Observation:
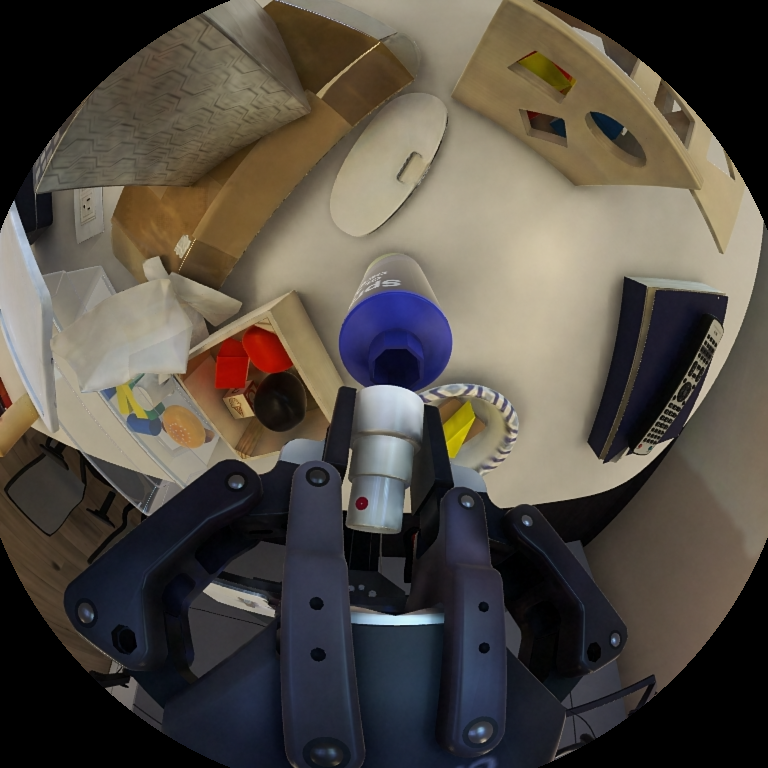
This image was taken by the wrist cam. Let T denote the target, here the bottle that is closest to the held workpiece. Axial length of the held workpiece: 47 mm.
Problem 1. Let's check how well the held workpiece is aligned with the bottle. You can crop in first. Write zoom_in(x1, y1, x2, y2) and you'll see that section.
zoom_in(280, 270, 560, 550)
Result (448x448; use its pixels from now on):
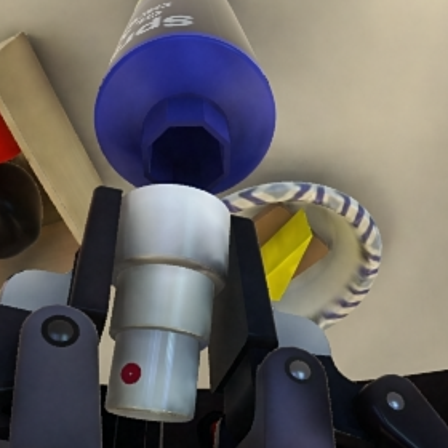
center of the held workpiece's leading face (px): (173, 216)
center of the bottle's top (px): (186, 160)
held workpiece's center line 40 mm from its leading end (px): (155, 384)
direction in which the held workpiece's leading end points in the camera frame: [0.10, -0.81, 0.58]
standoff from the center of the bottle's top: 7 mm
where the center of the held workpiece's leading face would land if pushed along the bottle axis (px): (173, 200)
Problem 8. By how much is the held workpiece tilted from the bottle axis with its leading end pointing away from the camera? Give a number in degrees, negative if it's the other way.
-22
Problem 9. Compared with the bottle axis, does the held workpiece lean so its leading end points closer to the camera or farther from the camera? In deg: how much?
closer, 22°
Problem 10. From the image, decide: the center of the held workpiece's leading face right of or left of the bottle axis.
left
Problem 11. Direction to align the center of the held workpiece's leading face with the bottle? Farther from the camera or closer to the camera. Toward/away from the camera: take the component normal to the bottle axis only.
closer
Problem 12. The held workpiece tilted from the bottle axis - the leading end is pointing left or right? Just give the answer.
right
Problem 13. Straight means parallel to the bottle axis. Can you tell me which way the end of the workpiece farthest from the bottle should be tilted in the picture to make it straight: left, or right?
Right
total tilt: 23°
